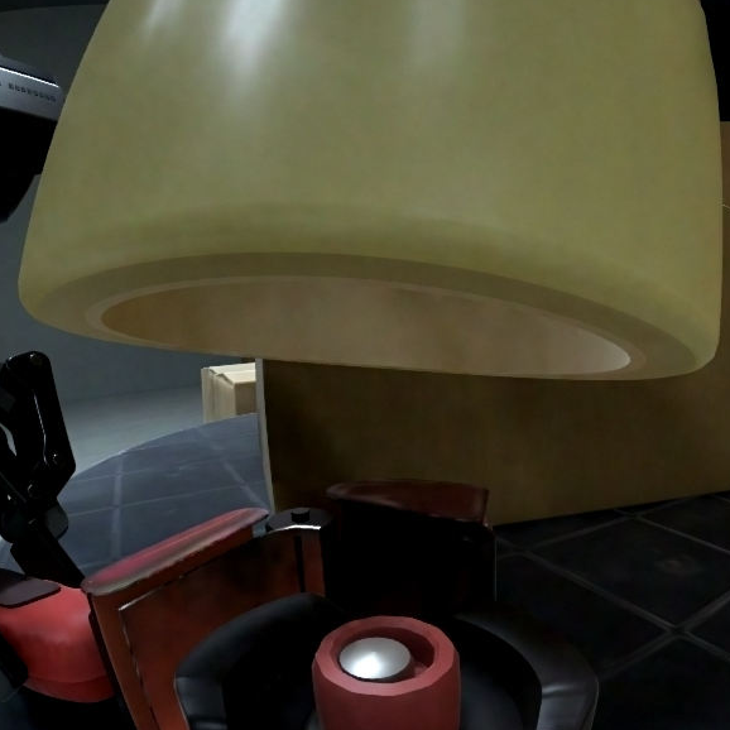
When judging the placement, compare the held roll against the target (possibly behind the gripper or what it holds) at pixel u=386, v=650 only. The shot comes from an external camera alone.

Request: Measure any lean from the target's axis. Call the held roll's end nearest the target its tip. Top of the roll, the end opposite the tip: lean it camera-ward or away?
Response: Camera-ward

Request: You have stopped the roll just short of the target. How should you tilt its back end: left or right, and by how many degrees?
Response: Left, 5°

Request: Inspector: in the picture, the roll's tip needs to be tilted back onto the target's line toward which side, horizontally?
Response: Right

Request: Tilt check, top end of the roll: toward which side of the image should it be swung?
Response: Left

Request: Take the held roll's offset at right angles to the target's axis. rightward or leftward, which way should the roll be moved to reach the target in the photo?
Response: rightward

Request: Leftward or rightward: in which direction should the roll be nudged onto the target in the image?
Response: Rightward

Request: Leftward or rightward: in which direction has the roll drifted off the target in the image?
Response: Leftward

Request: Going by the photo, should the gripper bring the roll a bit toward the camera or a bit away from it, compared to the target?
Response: A bit toward the camera, 11.7 mm.

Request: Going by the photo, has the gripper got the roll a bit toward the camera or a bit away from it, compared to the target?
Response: A bit away from the camera, 11.7 mm.
